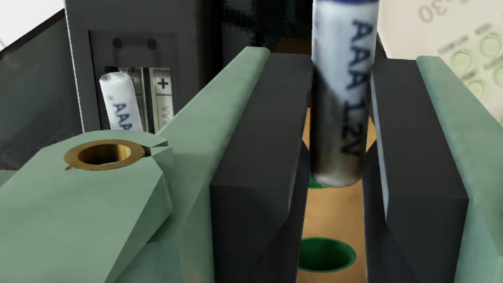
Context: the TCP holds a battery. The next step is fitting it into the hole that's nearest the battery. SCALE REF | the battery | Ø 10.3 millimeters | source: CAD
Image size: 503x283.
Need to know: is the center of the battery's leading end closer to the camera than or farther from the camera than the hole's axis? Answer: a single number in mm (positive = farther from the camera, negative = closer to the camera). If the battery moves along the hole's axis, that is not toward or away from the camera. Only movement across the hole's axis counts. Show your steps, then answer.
Leading end at (335, 175), hole at (319, 254)
Gap along the axis ≈ 16.6 mm
Pushed straight in, it lands at (331, 253)
Its miss has a component of 1.1 px farther from the camera
Scale that way ≈ 2.43 px/mm
Offset = 1.1 / 2.43 = 0.5 mm
Answer: 0.5
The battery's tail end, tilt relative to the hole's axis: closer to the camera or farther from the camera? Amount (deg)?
12° closer
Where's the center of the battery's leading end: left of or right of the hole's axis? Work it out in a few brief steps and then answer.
Leading end at (335, 175), hole at (319, 254)
Gap along the axis ≈ 16.6 mm
Pushed straight in, it lands at (331, 253)
Its miss has a component of 12.0 px right
Scale that way ≈ 5.04 px/mm
Offset = 12.0 / 5.04 = 2.4 mm
Answer: right
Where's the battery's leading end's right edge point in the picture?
(363, 176)
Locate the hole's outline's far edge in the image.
(320, 238)
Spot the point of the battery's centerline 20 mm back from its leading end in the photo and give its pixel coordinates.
(342, 74)
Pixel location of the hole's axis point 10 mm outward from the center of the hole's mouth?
(321, 207)
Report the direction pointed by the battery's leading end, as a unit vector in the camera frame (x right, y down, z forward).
[-0.04, 0.81, 0.59]
